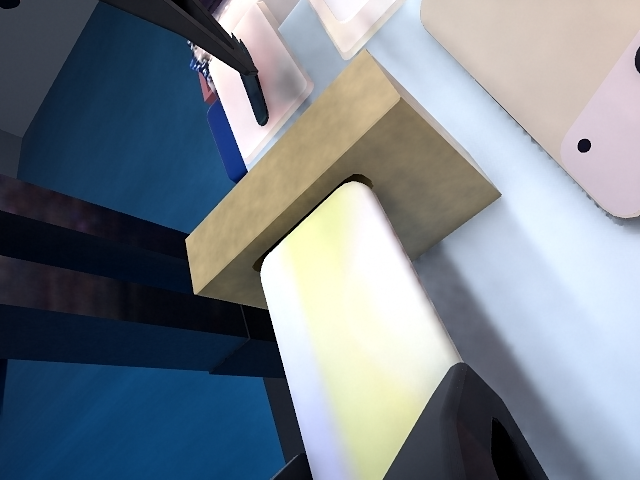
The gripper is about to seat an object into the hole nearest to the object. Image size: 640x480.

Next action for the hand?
Roll the object 2.2° clockwise, as seen from its rear end. Move the object 10.2 mm away from the camera. Then guide it straight in.
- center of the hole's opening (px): (309,228)
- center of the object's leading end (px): (307,222)
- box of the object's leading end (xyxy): [265, 180, 354, 259]
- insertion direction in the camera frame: [-0.31, -0.76, 0.58]
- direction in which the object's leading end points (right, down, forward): [-0.29, -0.77, 0.57]
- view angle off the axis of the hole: 52.8°
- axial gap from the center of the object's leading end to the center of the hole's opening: 4.9 mm
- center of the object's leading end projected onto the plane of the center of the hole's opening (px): (303,212)
